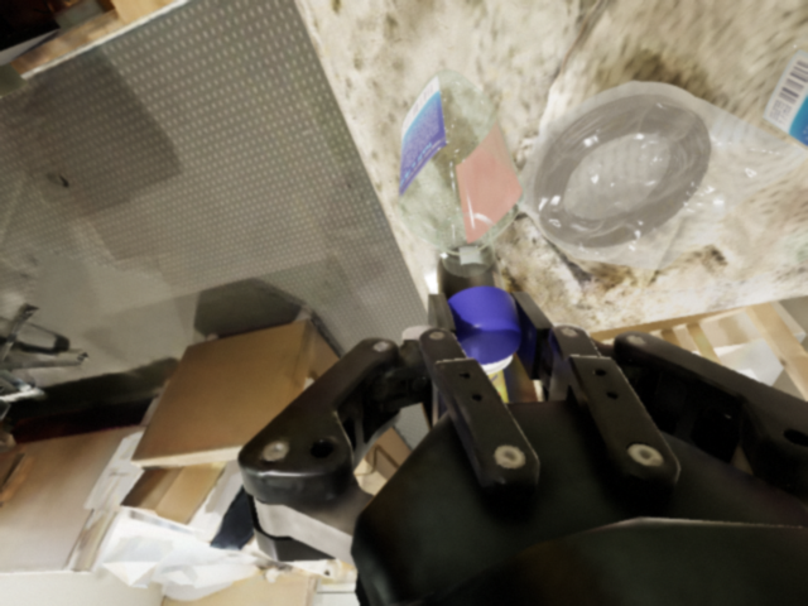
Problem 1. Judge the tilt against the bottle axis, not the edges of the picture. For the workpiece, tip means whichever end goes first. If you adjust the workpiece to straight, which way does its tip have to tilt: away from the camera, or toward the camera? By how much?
Away from the camera, 3 degrees

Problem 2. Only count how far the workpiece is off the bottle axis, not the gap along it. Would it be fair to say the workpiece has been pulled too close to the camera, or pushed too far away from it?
pushed

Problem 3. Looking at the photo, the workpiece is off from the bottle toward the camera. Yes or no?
No
